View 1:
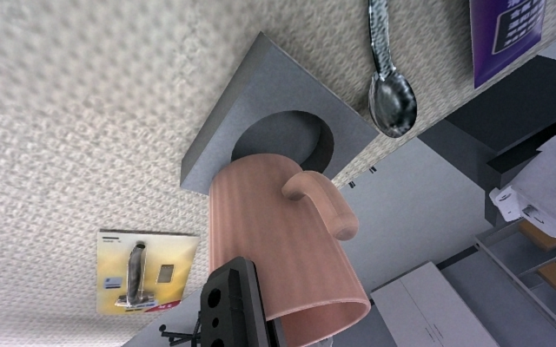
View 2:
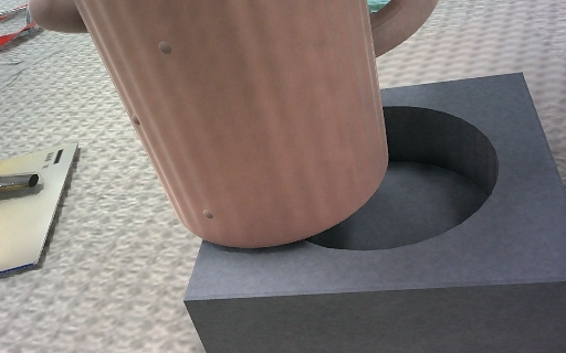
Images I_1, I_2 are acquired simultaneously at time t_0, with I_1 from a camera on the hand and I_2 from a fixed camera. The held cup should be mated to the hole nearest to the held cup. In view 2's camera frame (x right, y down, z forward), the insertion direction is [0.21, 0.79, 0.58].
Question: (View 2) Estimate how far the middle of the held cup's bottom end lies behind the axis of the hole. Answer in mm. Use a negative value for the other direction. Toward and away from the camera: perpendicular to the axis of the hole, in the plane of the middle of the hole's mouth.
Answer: 6

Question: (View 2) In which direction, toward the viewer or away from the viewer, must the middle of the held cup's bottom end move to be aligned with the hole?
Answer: toward

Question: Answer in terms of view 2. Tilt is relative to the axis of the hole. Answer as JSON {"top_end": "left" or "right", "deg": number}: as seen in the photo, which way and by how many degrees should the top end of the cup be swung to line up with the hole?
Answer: {"top_end": "right", "deg": 2}

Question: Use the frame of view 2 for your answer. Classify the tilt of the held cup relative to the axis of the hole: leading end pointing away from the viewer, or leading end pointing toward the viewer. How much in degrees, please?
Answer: 1° toward

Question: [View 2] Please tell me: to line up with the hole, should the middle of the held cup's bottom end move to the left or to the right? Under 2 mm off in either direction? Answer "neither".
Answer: right
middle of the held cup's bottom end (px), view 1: [258, 190]
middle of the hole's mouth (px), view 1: [284, 159]
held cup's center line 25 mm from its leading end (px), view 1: [265, 215]
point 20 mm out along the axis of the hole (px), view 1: [292, 178]
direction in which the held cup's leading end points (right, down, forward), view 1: [-0.23, -0.67, 0.70]
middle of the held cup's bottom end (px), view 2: [279, 174]
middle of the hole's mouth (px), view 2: [375, 168]
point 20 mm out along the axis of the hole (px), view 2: [367, 117]
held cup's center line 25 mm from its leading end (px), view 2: [260, 112]
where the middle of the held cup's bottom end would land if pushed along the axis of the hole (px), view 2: [280, 176]
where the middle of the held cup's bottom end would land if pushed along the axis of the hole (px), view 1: [258, 189]

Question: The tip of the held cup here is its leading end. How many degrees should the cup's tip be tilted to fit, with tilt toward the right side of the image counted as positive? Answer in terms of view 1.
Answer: -2°

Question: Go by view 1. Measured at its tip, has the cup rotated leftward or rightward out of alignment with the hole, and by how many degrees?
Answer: Rightward, 2°
